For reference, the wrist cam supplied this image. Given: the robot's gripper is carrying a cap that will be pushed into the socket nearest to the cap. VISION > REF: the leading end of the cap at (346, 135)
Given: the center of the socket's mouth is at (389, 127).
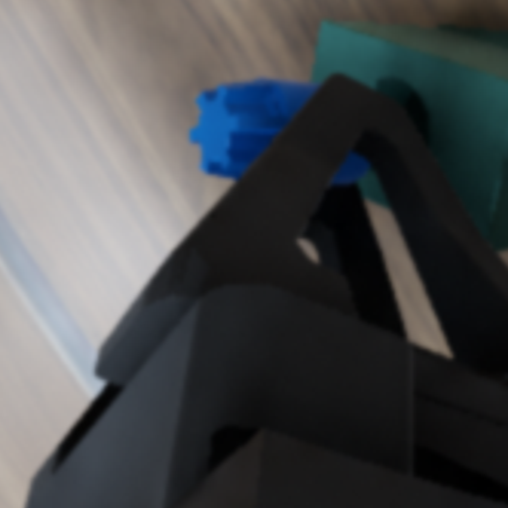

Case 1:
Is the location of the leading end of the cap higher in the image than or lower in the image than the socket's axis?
lower
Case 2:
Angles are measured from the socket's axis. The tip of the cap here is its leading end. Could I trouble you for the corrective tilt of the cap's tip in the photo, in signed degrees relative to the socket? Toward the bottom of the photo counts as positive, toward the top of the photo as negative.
-5°
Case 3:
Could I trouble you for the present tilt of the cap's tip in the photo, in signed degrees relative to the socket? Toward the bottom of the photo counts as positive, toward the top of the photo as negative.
+5°
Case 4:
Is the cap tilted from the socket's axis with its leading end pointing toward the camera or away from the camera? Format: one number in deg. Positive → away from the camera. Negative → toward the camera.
-5
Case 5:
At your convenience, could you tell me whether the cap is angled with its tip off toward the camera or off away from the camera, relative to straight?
Toward
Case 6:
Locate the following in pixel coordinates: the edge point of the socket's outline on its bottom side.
(392, 178)
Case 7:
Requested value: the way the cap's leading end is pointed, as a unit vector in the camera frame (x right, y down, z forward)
[0.79, 0.02, 0.61]
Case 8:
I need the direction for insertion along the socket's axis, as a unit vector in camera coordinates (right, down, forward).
[0.73, -0.06, 0.69]
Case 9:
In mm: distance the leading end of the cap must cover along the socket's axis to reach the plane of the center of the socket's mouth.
12.2 mm
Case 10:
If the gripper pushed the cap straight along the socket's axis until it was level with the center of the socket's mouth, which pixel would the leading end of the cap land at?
(391, 132)
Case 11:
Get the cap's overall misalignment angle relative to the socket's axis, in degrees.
7°
